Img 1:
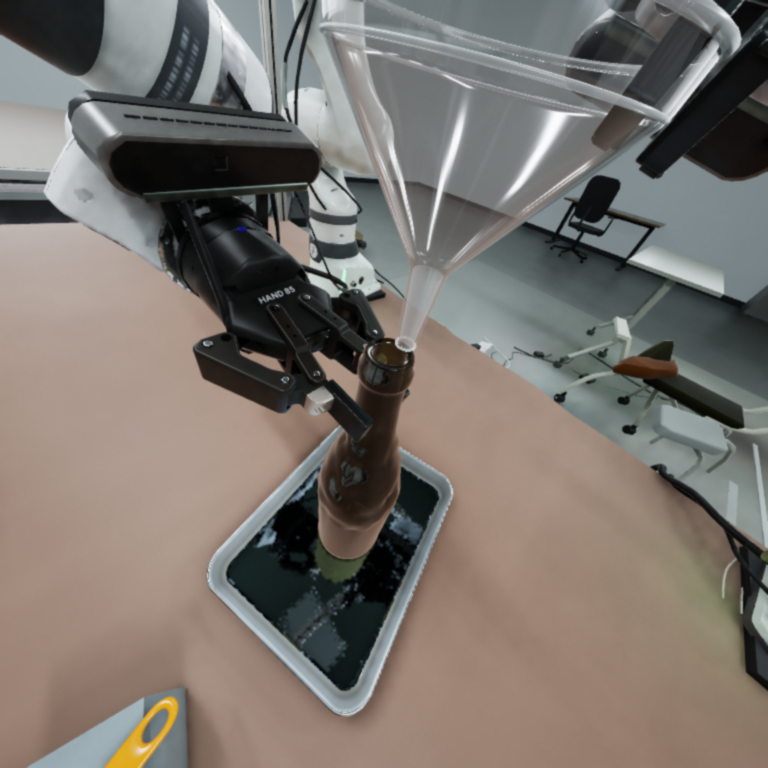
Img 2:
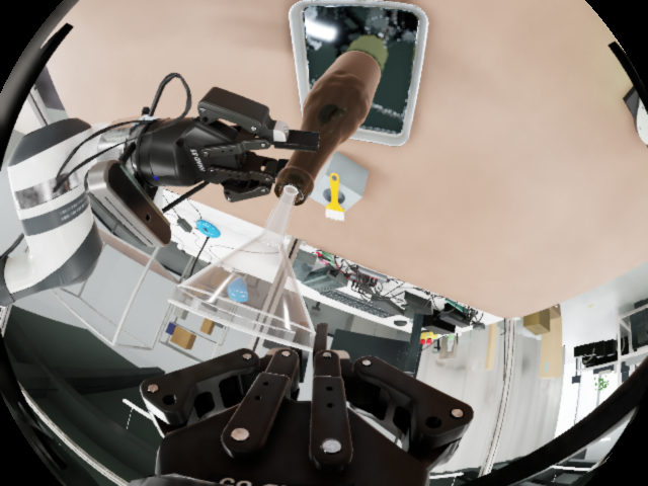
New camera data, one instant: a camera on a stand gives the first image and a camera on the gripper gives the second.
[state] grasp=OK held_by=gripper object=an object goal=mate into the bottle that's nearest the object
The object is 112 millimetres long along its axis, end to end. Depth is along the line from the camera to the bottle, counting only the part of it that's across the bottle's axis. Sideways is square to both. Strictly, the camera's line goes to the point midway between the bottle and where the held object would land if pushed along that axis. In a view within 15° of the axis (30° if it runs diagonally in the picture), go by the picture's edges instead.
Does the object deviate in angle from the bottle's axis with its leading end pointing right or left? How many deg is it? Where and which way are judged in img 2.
Left, 3.6°
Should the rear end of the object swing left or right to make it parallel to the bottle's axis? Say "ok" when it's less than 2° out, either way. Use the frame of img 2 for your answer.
Left
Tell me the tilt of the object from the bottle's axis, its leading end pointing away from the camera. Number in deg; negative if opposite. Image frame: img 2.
-2.1
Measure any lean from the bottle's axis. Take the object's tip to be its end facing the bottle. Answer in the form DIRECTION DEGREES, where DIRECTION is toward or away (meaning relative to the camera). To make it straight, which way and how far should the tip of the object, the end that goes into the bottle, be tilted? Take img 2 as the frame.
away 2.1
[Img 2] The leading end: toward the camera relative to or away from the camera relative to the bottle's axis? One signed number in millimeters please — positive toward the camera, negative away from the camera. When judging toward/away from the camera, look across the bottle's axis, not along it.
10.4
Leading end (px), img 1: (405, 344)
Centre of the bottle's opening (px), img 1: (390, 352)
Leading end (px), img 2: (291, 189)
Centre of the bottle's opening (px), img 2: (289, 194)
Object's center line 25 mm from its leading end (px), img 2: (280, 215)
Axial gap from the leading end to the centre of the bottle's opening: 2.4 mm
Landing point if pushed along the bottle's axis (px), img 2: (292, 187)
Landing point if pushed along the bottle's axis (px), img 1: (404, 348)
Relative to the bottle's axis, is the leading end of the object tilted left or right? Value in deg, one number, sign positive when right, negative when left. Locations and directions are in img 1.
-1.0
